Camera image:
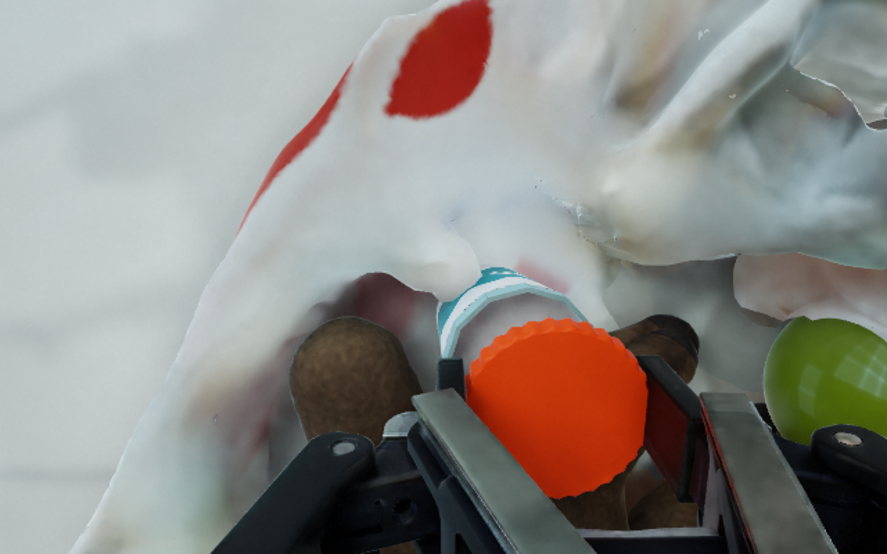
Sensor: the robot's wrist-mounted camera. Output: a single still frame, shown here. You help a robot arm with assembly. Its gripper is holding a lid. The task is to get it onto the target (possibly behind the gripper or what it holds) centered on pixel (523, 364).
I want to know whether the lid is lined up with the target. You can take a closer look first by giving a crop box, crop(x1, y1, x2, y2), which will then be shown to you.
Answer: crop(400, 190, 730, 520)
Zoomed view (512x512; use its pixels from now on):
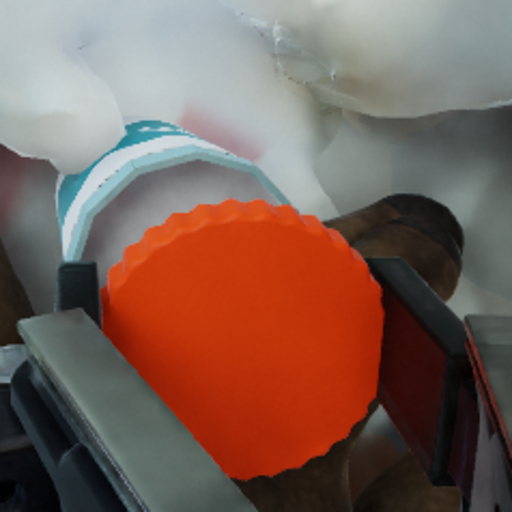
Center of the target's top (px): (190,271)
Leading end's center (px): (233,332)
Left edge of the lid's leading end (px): (88,332)
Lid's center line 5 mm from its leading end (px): (239,346)
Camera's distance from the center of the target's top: 17.3 cm
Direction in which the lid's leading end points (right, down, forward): [-0.01, -0.28, 0.96]
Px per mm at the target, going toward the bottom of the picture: 5.1
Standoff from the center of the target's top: 9.1 mm
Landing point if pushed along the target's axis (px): (218,311)
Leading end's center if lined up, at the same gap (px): (204,290)
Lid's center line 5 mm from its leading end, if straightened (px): (242,345)
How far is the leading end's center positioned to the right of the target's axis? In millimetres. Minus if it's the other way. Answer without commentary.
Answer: +5.7
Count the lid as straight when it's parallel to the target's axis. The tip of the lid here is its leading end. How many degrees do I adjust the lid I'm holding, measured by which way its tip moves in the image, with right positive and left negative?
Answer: -7.2°
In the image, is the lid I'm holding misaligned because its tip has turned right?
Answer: Yes
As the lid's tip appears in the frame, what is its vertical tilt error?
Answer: Tip tilted up
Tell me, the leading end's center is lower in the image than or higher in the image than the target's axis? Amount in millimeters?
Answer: Lower, 8.3 mm
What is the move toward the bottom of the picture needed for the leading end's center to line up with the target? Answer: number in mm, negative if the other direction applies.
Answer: -8.3
